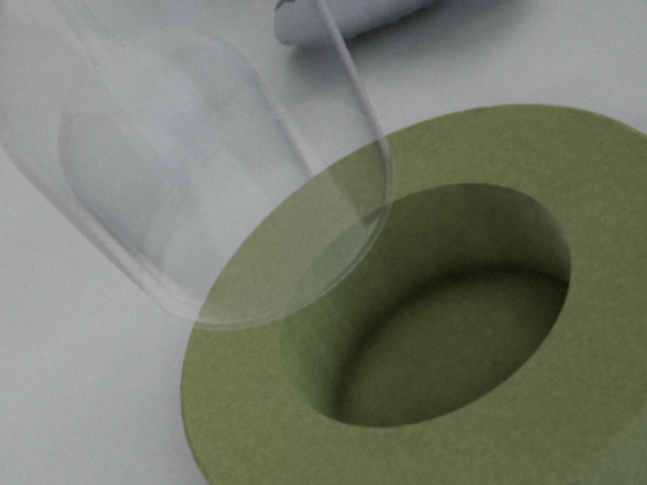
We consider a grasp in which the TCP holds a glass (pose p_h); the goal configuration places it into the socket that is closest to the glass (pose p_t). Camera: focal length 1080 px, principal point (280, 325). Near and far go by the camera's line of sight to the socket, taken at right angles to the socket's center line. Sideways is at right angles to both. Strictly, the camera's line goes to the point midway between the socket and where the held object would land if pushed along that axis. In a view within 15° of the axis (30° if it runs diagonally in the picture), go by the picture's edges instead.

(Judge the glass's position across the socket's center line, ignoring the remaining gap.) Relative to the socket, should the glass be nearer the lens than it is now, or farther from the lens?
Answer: Nearer
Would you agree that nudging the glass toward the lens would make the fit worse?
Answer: No
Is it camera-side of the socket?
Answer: No.
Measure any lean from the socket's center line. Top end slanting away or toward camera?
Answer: toward
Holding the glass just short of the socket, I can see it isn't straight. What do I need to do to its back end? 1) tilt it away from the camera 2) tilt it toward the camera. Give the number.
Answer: 1
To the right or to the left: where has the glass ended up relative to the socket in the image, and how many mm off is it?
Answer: To the left, 16.1 mm
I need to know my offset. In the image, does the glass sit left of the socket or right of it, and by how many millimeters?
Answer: Left of it, 16.1 mm
